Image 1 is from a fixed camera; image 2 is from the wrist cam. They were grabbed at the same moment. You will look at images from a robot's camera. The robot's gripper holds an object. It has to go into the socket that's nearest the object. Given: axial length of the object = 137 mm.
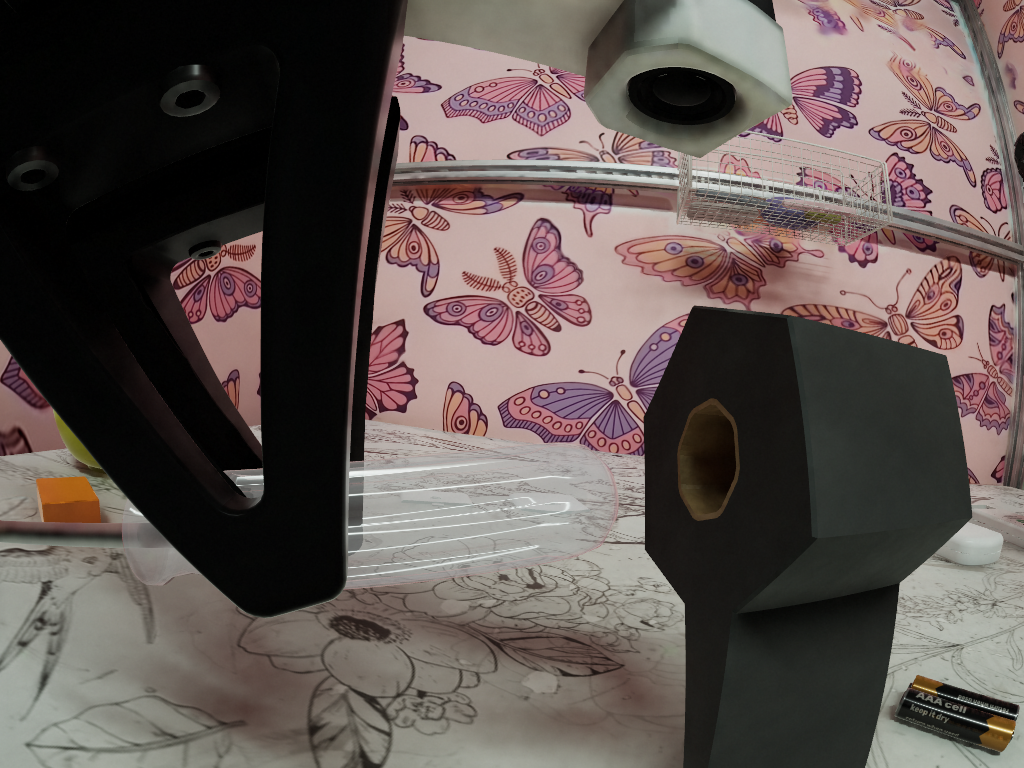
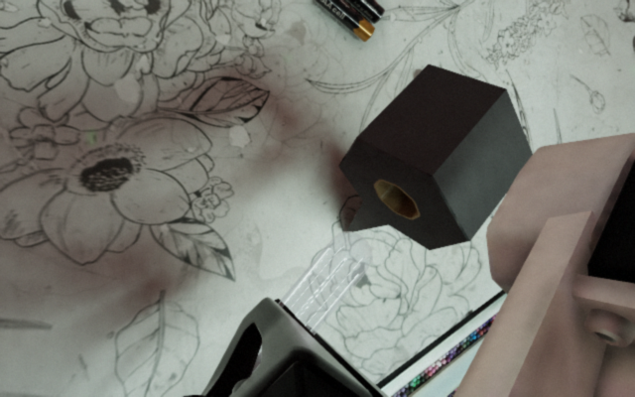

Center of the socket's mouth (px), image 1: [705, 460]
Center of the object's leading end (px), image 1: [609, 492]
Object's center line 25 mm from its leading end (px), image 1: [452, 516]
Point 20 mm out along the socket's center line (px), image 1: [599, 454]
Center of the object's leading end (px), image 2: [363, 238]
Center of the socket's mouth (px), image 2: [396, 200]
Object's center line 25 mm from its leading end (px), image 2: [321, 287]
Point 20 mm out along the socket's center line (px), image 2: [363, 237]
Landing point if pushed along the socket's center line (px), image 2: [392, 205]
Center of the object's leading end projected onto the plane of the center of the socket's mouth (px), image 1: [709, 495]
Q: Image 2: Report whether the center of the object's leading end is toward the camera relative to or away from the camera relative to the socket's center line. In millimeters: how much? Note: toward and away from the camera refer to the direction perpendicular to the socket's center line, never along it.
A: Away, 6.3 mm
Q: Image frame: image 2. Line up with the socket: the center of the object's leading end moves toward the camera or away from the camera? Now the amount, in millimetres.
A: Toward, 6.3 mm
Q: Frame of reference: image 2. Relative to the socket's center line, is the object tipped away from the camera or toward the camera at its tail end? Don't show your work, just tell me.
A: Away
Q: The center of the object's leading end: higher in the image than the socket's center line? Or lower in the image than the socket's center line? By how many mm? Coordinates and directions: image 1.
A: Lower, 6.0 mm
